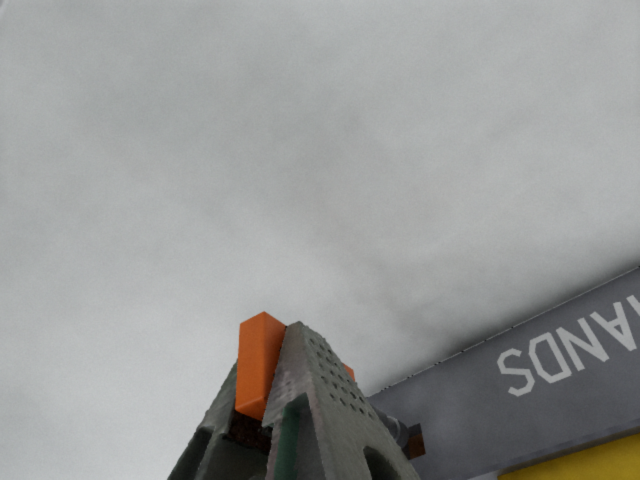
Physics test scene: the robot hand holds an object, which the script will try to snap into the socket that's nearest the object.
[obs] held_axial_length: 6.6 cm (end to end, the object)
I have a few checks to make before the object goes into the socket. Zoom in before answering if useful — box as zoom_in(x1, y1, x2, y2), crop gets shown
zoom_in(340, 380, 440, 480)
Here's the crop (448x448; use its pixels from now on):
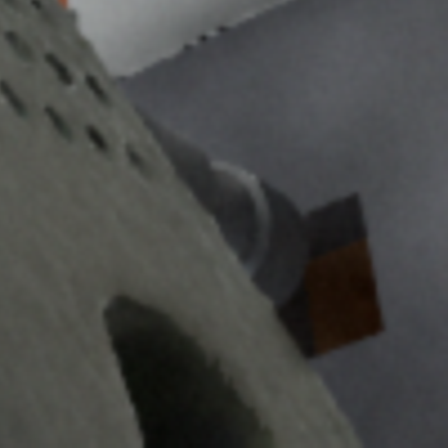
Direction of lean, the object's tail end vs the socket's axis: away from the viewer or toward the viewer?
toward
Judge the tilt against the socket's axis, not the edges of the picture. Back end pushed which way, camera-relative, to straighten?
Away from the camera.
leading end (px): [257, 250]
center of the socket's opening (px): [315, 281]
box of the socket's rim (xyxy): [252, 191, 385, 373]
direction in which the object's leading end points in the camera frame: [0.57, 0.54, 0.62]
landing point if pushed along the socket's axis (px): [319, 284]
